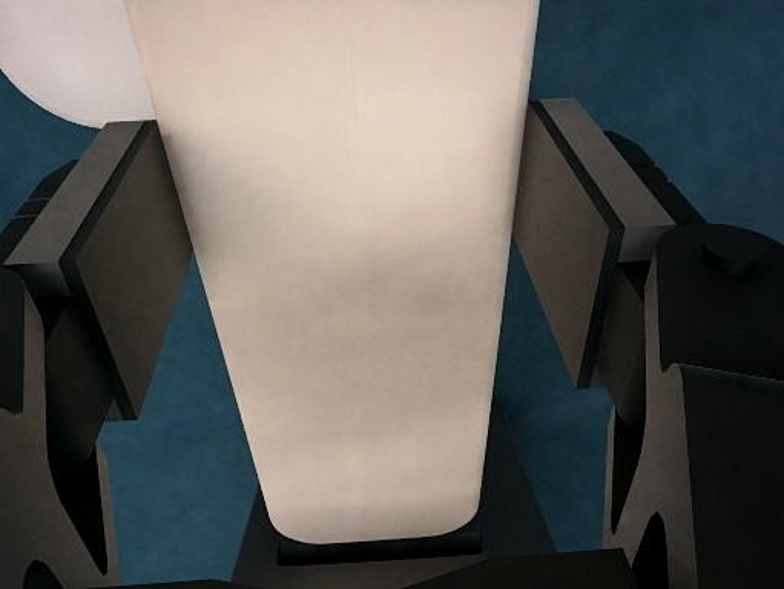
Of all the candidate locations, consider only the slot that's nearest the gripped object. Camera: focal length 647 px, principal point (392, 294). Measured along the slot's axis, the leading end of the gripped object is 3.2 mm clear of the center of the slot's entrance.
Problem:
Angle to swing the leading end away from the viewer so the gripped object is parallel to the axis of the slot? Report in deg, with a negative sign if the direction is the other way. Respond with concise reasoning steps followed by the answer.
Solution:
If it were straight, the gripped object would be seen about 51° from end-on
It's seen about 29° from end-on
Its back end leans 51 - 29 = 22° toward the viewer, so its leading end points away from the viewer
Final answer: -22
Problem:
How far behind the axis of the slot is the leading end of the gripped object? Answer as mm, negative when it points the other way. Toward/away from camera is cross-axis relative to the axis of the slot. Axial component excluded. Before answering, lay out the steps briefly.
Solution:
Leading end at (376, 530), slot at (380, 549)
Gap along the axis ≈ 3.2 mm
Pushed straight in, it lands at (377, 541)
Its miss has a component of 8.5 px away from the viewer
Scale that way ≈ 2.7 px/mm
Offset = 8.5 / 2.7 = 3.1 mm
Final answer: 3.1
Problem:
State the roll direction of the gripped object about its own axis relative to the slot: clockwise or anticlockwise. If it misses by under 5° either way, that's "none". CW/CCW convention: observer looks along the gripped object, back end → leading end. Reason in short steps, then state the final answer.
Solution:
Across its leading end, its midline runs from (303, 536) to (449, 525)
Matched to the slot, that would run from (303, 534) to (449, 527)
So it's rolled about 2° anticlockwise
Final answer: none
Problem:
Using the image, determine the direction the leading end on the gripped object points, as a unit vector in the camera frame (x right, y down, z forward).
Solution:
[0.02, 0.75, 0.66]
